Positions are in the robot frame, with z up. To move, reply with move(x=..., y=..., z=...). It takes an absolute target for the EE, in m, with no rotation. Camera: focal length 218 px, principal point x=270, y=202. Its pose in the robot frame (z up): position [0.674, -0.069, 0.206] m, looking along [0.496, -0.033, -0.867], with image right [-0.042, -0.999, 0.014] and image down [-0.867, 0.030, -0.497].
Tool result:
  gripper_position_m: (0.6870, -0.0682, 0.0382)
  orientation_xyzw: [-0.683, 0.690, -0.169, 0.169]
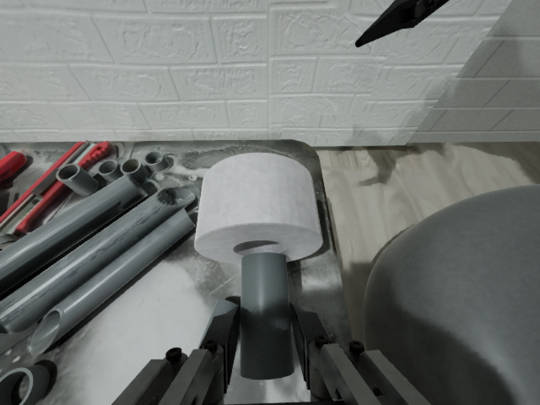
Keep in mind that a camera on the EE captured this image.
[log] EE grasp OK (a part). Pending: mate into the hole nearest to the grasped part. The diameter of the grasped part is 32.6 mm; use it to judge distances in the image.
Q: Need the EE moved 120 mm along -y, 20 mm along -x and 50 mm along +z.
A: move(x=0.6670, y=-0.1882, z=0.0882)
